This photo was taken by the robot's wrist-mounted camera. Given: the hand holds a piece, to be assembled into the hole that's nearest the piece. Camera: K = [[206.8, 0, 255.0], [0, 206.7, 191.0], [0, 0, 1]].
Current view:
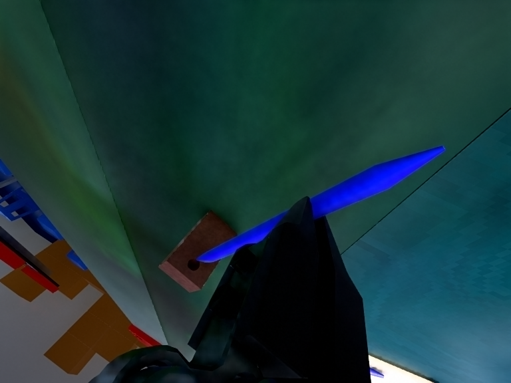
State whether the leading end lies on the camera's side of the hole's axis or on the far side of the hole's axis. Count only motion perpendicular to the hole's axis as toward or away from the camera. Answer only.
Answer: Far side
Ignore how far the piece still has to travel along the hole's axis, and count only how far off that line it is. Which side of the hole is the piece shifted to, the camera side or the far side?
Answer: The far side, 2.4 mm.
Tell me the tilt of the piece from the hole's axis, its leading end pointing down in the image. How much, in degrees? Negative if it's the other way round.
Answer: -1
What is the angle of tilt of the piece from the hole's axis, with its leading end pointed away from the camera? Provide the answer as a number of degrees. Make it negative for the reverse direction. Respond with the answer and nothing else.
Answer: -1
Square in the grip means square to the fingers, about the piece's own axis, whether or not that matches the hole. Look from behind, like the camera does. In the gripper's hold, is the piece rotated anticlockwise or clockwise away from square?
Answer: It's rotated anticlockwise by 25 degrees.
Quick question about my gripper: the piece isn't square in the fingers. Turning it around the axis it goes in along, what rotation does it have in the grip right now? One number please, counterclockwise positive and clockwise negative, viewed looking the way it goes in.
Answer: 25°
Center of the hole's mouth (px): (193, 264)
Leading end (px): (200, 260)
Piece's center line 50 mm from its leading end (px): (235, 244)
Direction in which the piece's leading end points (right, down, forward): [-0.59, 0.42, 0.69]
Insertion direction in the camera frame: [-0.57, 0.43, 0.70]
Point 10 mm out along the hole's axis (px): (198, 261)
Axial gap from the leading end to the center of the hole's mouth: 8.7 mm
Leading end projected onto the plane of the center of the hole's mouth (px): (196, 263)
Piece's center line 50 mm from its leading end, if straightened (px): (234, 244)
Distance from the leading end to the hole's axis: 2.4 mm
